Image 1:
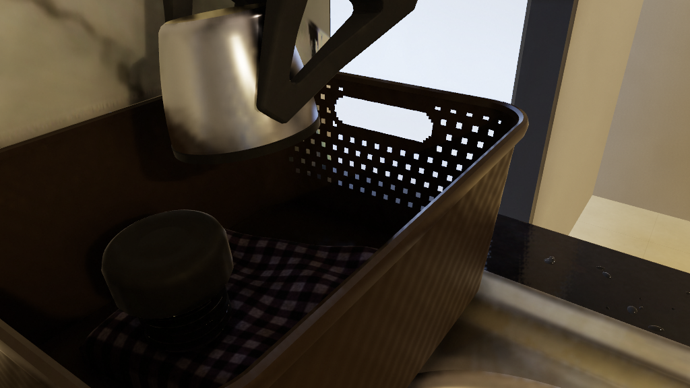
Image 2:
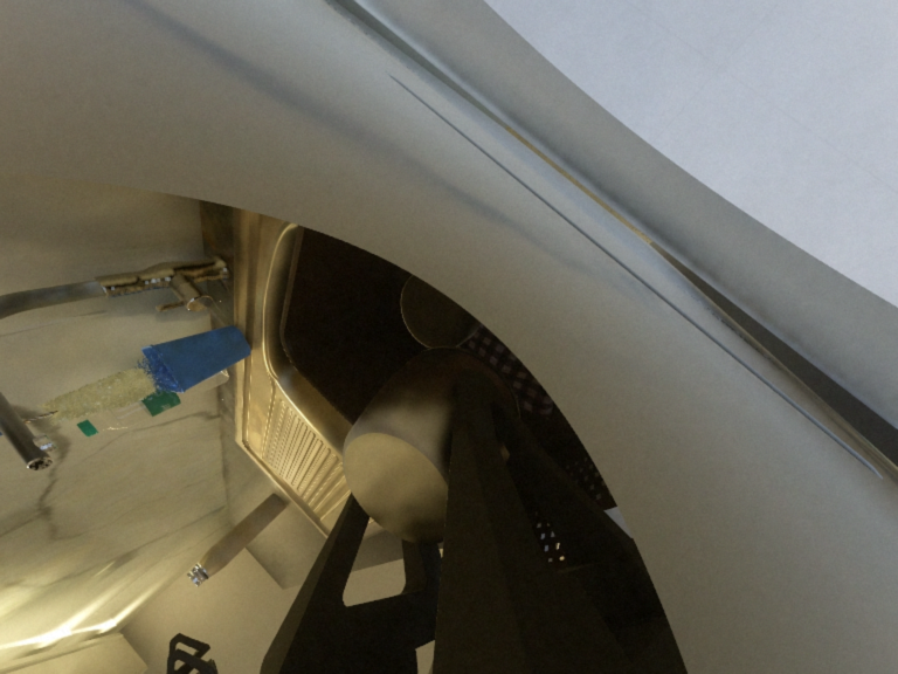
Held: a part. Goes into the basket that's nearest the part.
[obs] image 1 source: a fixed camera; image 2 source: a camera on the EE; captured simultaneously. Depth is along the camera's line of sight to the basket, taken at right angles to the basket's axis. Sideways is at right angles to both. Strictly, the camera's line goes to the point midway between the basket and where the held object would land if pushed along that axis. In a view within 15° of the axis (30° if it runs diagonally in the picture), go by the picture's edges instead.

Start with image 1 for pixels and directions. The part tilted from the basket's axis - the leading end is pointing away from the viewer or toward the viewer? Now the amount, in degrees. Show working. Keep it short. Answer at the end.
If it were straight, the part would be seen about 67° from end-on
It's seen about 74° from end-on
Its tail end leans 74 - 67 = 7° away from the viewer, so its leading end points toward the viewer
=> 7 degrees toward

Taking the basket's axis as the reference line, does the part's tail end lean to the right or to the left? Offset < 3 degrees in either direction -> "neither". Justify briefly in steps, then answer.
Leading end at [248, 136]
50 mm back along its center line: [220, 19]
If it were straight, that would be at [237, 20]
The difference has a component of 17.7 px to the left
At about 2.54 px/mm, that's 17.7 / 2.54 = 7.0 mm
Its tail end leans asin(7.0 / 50) = 8° that way, so its leading end points to the right
=> Left

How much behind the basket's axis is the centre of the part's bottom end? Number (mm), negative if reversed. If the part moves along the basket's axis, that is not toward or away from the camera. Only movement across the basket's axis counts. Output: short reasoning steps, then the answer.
Image 1: leading end at [248, 136], basket at [247, 151]
Image 2: leading end at [454, 407], basket at [454, 397]
Let g be the gap along the axis, d the offset away from image 1's camera, and s the offset to the right in image 1
s ≈ 1.0 mm
In image 1 it looks 6.7 mm out along the axis: 0.91 g + 0.41 d = 6.7
In image 2 it looks 2.8 mm across the axis (right is positive): 0.77 d + 0.63 s = 2.8
Solving: g = 6.1 mm, d = 2.8 mm
=> +2.8
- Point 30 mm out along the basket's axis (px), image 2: [423, 438]
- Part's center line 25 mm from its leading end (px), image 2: [432, 437]
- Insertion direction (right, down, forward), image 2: [0.46, -0.41, 0.79]
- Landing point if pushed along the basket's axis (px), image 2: [459, 400]
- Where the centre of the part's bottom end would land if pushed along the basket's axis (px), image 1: [249, 148]

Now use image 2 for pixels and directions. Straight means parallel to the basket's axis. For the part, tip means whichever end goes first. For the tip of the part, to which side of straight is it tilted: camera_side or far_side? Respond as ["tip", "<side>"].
["tip", "far_side"]

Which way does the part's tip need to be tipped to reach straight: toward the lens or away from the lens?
Toward the lens, by 10°.
